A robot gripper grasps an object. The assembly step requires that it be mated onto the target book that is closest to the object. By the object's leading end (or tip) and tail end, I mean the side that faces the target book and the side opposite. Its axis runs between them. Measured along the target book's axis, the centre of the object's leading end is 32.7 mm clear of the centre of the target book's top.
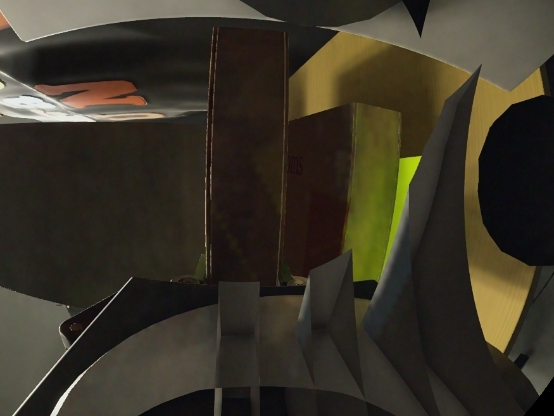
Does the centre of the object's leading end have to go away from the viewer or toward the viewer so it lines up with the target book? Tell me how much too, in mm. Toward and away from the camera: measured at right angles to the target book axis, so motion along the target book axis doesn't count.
Can't tell exactly from this view: somewhere between 6.0 mm away and 18.0 mm away. A closer look or another angle would help.
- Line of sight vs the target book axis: 70 degrees
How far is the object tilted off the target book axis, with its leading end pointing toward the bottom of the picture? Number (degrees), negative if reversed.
0
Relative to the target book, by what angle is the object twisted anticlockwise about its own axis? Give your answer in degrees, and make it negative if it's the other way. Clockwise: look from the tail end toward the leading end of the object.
1
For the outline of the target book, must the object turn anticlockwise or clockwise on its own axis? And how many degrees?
Clockwise, 1 degree
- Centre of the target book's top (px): [290, 247]
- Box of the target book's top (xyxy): [260, 100, 354, 399]
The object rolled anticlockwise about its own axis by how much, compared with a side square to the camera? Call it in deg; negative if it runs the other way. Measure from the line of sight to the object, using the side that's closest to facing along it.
-18
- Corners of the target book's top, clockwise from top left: [275, 124], [354, 100], [301, 399], [260, 303]
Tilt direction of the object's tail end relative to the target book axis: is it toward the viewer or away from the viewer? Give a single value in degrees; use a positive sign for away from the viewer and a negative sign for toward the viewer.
5
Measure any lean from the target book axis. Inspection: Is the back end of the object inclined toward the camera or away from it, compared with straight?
The back end is inclined 5° away from the camera.
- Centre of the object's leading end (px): [258, 234]
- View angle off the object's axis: 81 degrees
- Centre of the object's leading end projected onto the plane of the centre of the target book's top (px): [294, 233]
